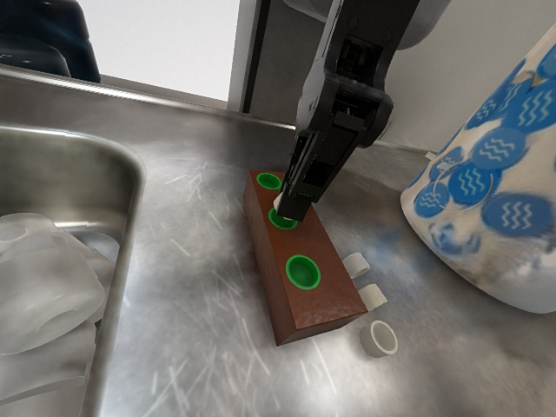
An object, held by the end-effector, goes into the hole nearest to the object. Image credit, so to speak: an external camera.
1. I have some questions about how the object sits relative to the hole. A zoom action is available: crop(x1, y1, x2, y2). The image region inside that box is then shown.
crop(230, 160, 330, 260)
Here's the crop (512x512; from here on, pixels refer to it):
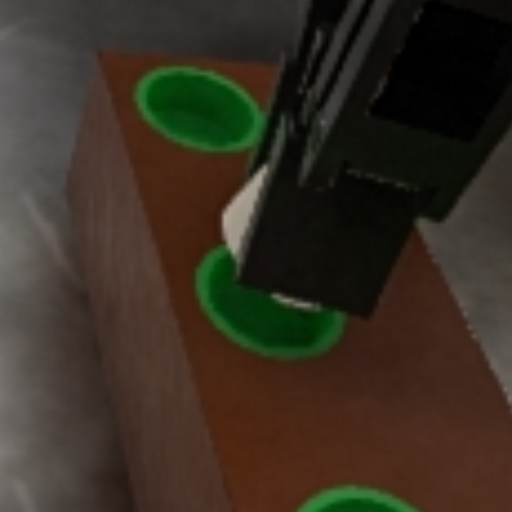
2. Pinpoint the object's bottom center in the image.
[272, 259]
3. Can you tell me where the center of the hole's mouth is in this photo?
[271, 296]
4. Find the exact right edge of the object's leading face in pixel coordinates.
[324, 303]
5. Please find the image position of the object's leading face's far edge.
[281, 229]
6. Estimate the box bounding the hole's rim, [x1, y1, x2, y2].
[207, 248, 334, 349]
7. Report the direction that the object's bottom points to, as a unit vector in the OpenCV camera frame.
[-0.61, 0.65, 0.45]
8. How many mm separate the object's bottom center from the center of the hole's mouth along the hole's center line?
8.8 mm
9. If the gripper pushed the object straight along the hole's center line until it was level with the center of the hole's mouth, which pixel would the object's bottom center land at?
[253, 301]
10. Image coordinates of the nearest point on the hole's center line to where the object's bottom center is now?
[291, 254]
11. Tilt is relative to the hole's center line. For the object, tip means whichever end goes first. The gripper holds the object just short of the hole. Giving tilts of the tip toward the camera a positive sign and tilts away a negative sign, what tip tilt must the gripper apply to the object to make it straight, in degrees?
-14.1°
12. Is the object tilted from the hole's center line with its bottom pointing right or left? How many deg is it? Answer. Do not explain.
17.3° left
